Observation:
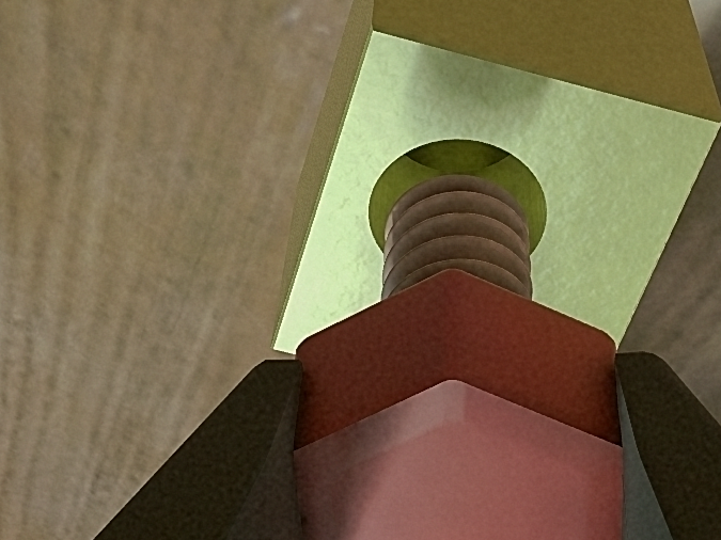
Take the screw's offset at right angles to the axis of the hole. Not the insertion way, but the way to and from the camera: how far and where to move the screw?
5.5 mm farther from the camera
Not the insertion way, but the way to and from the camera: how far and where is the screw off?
5.5 mm too close to the camera
